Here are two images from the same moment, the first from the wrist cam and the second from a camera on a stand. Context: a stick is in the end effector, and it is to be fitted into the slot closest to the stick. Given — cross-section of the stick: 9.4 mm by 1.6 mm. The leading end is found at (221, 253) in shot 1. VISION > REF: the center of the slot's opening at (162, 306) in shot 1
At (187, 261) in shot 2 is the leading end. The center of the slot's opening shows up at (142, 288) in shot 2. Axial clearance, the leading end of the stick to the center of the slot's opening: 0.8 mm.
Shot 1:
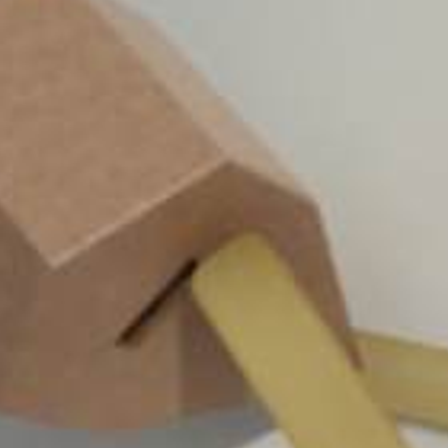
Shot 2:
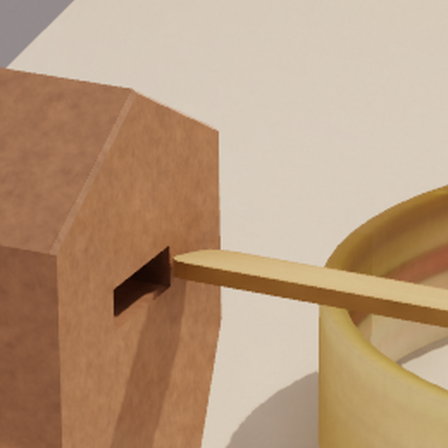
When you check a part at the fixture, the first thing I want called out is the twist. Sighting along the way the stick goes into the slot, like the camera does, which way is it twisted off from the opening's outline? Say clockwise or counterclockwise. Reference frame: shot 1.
clockwise
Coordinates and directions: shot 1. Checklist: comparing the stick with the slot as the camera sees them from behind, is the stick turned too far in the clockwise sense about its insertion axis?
Yes
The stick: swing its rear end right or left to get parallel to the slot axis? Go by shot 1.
right
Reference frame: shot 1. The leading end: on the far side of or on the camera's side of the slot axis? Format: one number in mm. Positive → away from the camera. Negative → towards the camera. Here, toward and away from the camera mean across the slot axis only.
-1.9
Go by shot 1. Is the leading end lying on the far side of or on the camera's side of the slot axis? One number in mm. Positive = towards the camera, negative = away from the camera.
1.9
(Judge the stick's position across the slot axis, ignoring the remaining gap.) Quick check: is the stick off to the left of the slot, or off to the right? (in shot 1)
It's off to the right.
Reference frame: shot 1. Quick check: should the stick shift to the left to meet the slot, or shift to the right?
It should shift to the left.
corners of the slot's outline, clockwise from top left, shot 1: (190, 259), (211, 267), (134, 351), (112, 344)
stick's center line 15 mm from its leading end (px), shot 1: (294, 362)
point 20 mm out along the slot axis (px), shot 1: (275, 441)
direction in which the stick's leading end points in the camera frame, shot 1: [-0.54, -0.72, 0.44]
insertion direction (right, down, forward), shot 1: [-0.63, -0.66, 0.42]
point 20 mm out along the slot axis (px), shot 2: (331, 321)
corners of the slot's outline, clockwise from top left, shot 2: (113, 289), (169, 244), (170, 286), (114, 332)
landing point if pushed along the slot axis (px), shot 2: (180, 260)
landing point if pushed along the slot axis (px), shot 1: (216, 248)
